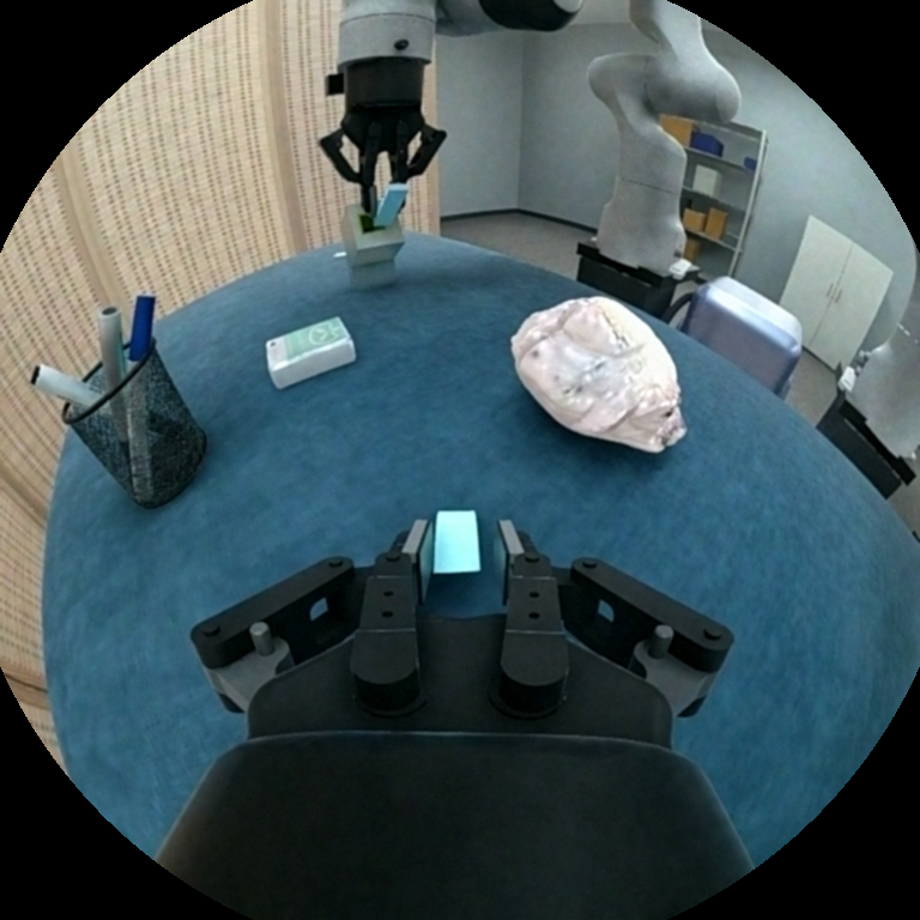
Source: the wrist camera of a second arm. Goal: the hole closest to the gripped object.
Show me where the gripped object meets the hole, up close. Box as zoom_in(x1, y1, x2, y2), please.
zoom_in(310, 150, 430, 270)
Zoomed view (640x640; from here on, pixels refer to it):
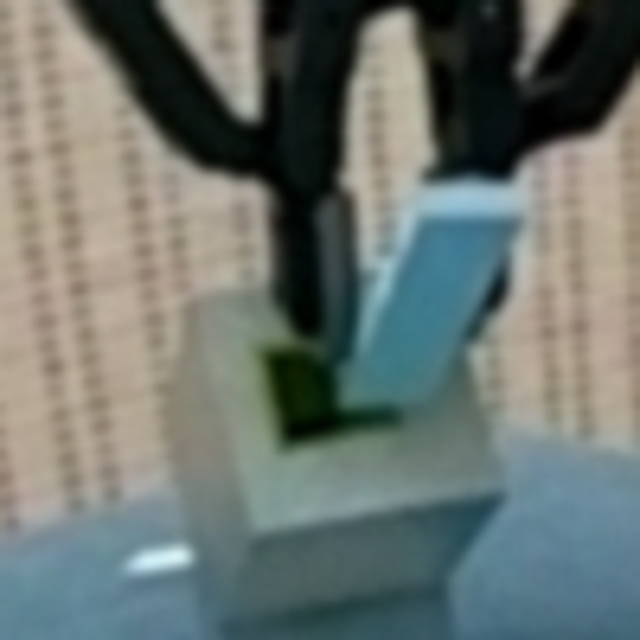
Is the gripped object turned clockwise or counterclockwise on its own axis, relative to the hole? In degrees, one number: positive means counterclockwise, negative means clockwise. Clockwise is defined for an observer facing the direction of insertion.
-9
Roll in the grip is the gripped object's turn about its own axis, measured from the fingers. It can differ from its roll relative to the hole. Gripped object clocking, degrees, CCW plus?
-9°
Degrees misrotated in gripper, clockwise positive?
+9°
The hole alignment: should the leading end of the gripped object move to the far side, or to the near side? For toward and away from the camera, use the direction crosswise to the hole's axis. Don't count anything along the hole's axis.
Near side
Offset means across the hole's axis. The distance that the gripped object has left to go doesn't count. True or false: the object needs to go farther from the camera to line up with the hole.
False
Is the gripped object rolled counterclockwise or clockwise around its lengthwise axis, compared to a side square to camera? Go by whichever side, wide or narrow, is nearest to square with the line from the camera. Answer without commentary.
Counterclockwise
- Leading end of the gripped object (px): (382, 370)
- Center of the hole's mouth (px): (328, 389)
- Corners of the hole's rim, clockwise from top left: (261, 352), (369, 335), (393, 426), (285, 445)
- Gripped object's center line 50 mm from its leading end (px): (441, 253)
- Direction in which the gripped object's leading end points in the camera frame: [-0.41, -0.17, 0.90]
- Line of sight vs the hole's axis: 29°
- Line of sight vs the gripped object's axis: 31°
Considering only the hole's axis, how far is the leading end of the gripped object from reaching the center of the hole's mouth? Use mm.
Unclear at this size: probably 0 to 10 mm. A closer look would help.
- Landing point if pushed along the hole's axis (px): (379, 374)
